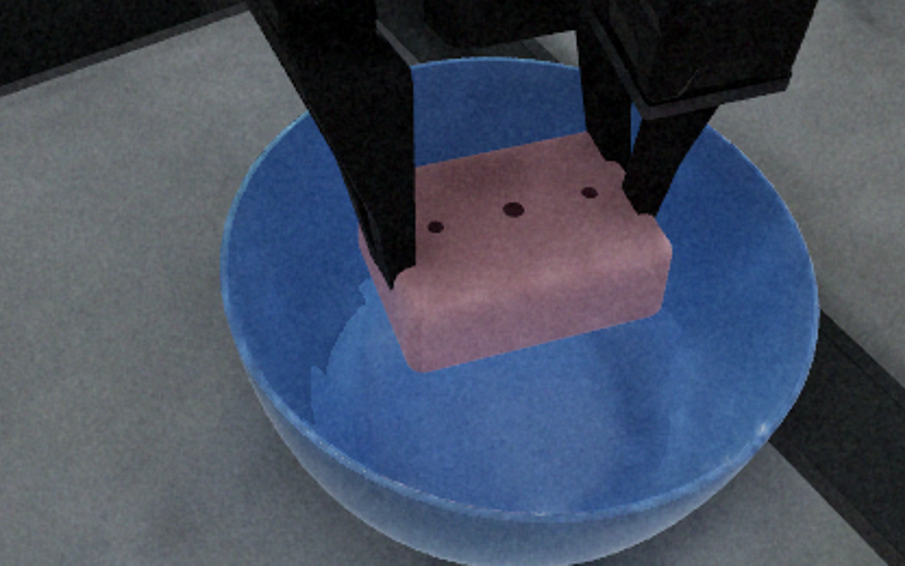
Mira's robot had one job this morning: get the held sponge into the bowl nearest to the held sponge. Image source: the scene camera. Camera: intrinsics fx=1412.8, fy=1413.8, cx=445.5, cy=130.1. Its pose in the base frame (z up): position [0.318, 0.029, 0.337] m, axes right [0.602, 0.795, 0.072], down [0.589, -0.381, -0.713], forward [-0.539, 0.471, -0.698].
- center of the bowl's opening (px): (520, 254)
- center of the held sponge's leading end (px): (506, 281)
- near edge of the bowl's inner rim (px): (480, 508)
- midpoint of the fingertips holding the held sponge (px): (511, 273)
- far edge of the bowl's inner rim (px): (551, 65)
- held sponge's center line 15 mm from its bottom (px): (510, 238)
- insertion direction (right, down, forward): [-0.07, 0.71, 0.70]
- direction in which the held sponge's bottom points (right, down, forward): [-0.04, 0.75, 0.66]
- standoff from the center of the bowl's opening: 3 mm
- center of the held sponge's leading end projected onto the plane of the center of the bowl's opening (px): (505, 290)
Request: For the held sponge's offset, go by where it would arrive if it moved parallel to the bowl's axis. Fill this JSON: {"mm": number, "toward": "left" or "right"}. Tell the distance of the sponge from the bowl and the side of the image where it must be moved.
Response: {"mm": 2, "toward": "right"}
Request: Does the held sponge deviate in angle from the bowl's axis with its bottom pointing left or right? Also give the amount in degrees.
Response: 2° right
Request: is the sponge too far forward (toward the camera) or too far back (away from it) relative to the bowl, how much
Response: too far forward, 12 mm
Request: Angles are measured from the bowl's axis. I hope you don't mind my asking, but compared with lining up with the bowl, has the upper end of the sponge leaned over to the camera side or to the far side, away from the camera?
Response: Far side
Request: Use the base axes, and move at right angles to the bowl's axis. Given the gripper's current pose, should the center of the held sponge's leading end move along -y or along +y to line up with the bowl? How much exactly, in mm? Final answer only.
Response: 10 mm +y
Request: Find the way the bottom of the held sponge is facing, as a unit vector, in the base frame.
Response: [0.06, 0.00, -1.00]
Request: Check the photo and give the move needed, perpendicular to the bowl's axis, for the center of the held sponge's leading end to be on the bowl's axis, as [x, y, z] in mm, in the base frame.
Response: [-6.9, 10.5, 0.0]
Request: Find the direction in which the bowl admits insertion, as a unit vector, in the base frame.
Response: [0.00, 0.00, -1.00]
